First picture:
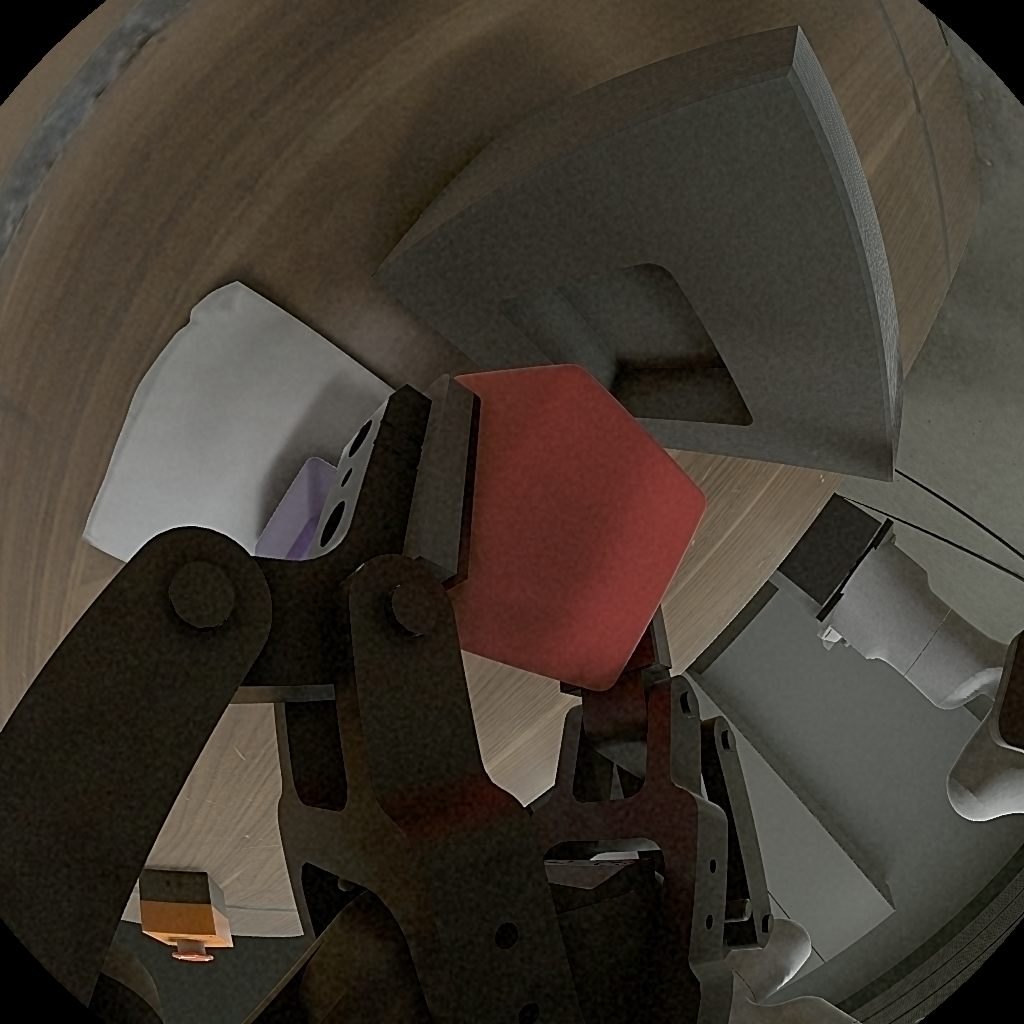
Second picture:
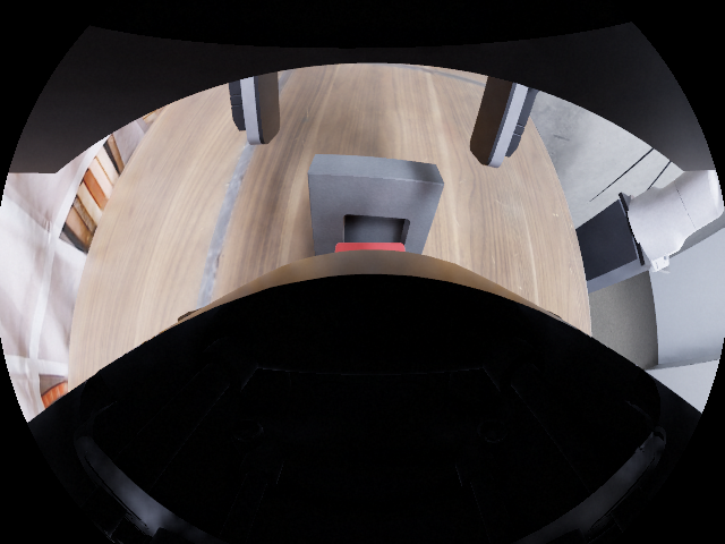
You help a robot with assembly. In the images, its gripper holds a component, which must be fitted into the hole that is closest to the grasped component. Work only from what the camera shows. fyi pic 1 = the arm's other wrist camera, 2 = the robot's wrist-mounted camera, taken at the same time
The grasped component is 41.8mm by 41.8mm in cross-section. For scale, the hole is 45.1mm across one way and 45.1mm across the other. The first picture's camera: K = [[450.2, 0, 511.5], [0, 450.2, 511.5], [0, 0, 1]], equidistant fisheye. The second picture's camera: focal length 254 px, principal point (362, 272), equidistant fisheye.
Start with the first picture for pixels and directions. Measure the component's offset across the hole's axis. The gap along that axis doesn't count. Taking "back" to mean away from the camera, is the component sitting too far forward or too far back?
too far forward
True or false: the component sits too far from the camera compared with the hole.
False
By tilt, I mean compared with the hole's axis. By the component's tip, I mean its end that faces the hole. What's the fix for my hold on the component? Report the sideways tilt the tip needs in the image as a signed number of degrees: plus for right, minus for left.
-2°
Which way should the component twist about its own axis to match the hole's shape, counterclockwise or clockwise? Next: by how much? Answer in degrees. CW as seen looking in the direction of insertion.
clockwise, 4 degrees
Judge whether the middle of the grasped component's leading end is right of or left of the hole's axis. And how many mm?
left, 2.1 mm
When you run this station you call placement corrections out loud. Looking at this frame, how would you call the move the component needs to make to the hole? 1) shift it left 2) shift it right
2
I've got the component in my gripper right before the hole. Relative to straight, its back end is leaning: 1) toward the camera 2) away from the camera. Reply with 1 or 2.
2
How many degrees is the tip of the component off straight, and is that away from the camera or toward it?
4°, toward the camera
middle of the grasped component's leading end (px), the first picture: (579, 428)
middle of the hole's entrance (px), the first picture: (625, 359)
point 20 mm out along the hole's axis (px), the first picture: (587, 437)
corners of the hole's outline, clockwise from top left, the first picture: (491, 304), (662, 259), (756, 427), (603, 415)
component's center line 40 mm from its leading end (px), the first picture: (477, 614)
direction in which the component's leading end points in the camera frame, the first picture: [0.48, -0.87, 0.07]
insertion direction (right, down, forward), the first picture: [0.45, -0.88, 0.14]
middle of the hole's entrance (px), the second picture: (374, 240)
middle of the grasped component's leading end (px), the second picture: (369, 261)
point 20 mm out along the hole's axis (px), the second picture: (374, 261)
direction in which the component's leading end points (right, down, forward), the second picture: [0.02, -0.82, 0.57]
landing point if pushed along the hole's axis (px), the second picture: (370, 240)
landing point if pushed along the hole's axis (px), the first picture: (618, 350)
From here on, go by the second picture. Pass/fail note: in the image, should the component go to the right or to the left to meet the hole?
To the right
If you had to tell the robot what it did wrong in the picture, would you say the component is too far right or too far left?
I'd say it's too far left.
